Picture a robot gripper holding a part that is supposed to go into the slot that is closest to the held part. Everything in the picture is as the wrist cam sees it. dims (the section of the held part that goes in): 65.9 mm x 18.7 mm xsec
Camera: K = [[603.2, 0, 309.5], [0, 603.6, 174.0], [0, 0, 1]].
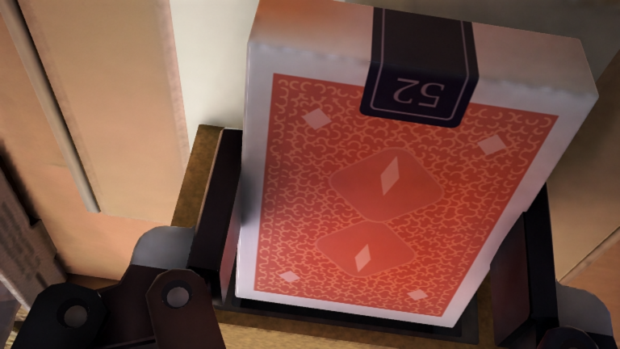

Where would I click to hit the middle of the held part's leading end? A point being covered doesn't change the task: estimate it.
[346, 287]
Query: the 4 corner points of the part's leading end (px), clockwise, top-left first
[245, 246], [450, 277], [453, 330], [234, 298]
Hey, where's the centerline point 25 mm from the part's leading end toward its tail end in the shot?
[360, 239]
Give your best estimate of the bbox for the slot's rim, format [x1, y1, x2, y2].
[230, 237, 462, 339]
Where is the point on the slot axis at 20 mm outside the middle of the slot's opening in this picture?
[359, 258]
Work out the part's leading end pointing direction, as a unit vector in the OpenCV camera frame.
[-0.11, 0.66, 0.74]
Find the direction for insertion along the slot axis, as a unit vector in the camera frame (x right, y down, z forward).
[-0.08, 0.55, 0.83]
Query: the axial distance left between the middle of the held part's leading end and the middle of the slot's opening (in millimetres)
2.5
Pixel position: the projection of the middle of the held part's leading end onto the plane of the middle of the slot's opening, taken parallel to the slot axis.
[345, 290]
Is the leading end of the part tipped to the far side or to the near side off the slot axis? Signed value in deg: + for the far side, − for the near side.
-8
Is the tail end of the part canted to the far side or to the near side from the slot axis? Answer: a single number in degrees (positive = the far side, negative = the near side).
8
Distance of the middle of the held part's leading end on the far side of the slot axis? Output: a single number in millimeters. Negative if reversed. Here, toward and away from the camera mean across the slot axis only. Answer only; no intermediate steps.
-1.6
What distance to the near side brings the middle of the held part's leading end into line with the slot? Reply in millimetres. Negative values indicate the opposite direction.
-1.6
